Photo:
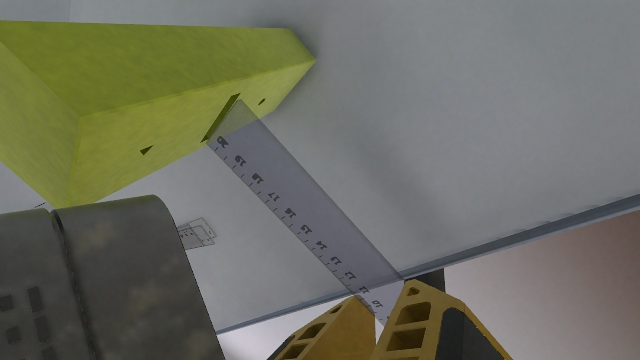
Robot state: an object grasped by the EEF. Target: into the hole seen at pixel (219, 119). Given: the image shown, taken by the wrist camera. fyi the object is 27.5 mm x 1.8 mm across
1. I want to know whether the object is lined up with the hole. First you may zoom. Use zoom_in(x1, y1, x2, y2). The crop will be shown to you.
zoom_in(120, 0, 400, 280)
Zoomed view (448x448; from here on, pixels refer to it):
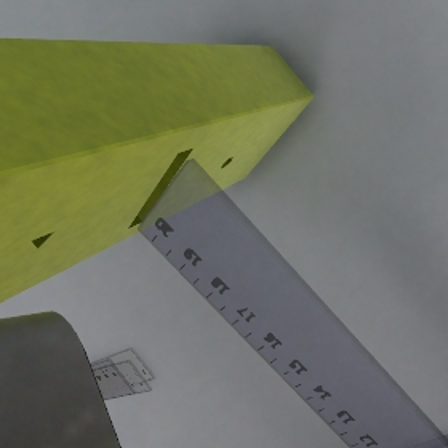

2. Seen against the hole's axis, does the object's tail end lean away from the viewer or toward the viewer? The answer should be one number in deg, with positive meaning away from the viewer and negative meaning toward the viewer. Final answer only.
1.2

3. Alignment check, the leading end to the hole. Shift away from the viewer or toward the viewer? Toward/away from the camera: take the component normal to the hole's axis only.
away

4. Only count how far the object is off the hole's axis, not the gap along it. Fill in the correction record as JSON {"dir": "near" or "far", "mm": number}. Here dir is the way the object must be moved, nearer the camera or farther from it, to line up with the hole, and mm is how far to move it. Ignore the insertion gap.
{"dir": "far", "mm": 12.3}

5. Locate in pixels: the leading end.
(162, 195)

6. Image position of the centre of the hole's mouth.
(158, 191)

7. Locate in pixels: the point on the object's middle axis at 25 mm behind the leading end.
(234, 272)

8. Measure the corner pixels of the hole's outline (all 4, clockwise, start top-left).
(178, 153), (193, 148), (143, 221), (127, 229)

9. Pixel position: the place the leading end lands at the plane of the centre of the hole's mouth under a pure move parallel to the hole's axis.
(147, 180)

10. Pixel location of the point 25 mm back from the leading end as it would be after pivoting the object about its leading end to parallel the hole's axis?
(234, 271)

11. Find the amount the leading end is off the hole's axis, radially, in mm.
12.3
